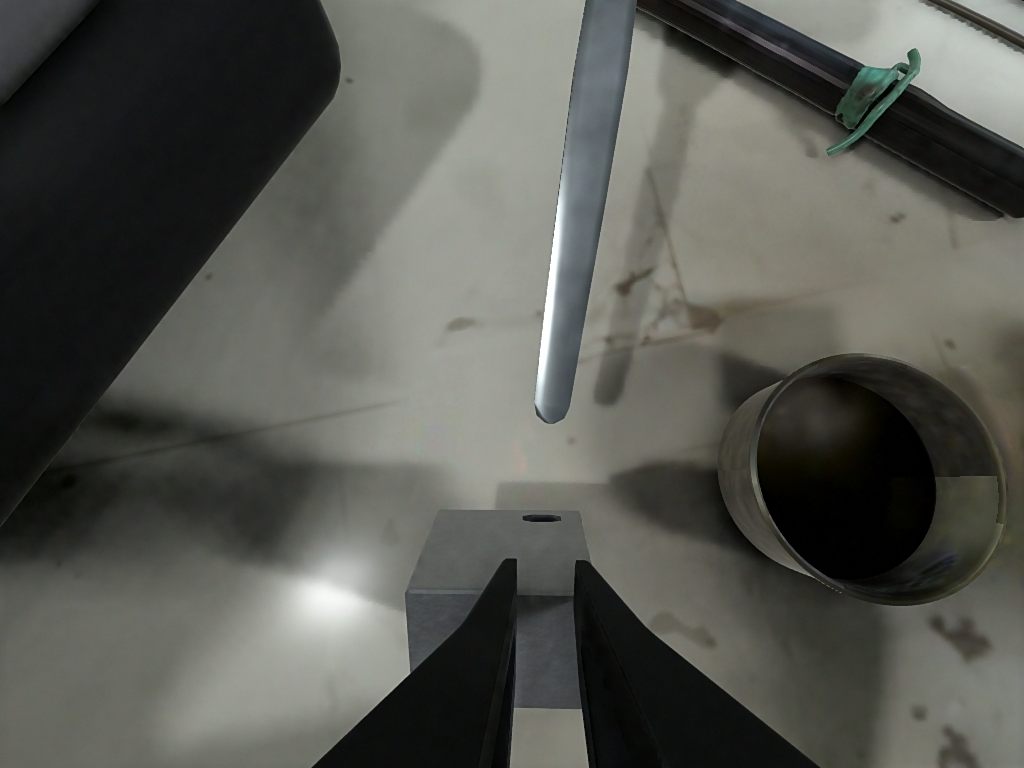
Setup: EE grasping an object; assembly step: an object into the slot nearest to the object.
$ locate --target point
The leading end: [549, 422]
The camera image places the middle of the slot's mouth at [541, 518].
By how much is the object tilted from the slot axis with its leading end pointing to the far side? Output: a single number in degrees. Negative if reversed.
-6
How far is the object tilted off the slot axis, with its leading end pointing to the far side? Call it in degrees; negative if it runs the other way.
-6
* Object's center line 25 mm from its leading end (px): [560, 343]
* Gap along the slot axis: 32.6 mm
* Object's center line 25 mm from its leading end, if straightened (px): [549, 343]
